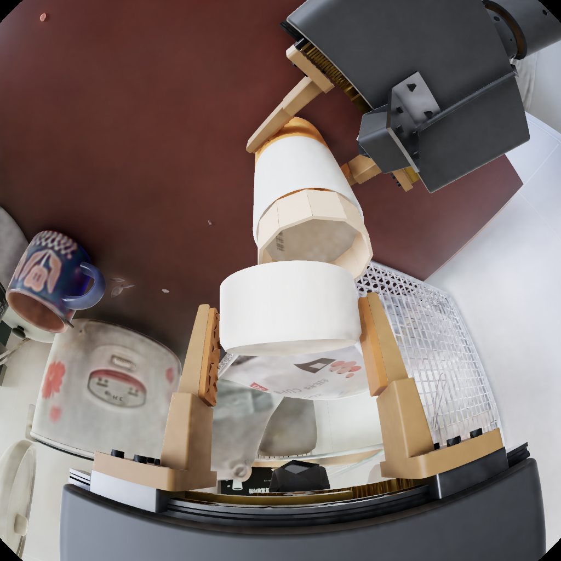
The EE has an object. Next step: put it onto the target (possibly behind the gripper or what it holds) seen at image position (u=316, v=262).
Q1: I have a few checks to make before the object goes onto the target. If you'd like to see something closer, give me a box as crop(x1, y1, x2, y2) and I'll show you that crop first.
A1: crop(170, 150, 440, 420)
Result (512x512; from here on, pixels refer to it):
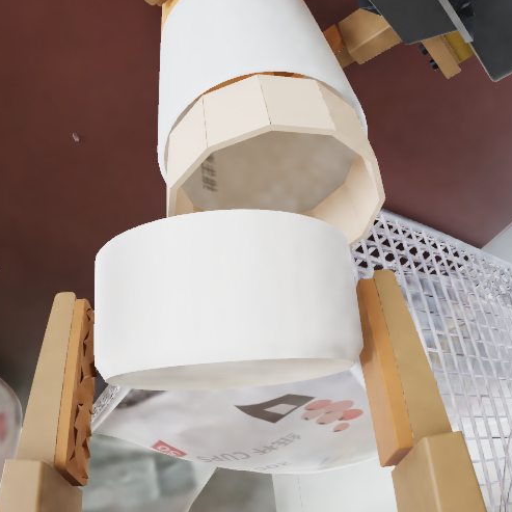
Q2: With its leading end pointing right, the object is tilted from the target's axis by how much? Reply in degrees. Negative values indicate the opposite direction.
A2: 2.9
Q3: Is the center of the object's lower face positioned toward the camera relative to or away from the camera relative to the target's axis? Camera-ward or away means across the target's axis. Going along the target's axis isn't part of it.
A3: away
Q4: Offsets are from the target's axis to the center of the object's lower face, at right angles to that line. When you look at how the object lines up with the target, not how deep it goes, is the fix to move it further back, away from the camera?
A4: No
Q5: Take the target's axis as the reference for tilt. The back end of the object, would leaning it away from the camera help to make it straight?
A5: No
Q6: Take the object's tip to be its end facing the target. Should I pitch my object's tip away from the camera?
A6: Yes.
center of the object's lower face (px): (222, 264)
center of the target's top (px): (277, 213)
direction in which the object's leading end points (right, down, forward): [-0.06, -0.93, 0.36]
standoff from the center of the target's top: 9.9 mm
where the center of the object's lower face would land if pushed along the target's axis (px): (219, 227)
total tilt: 18.1 degrees
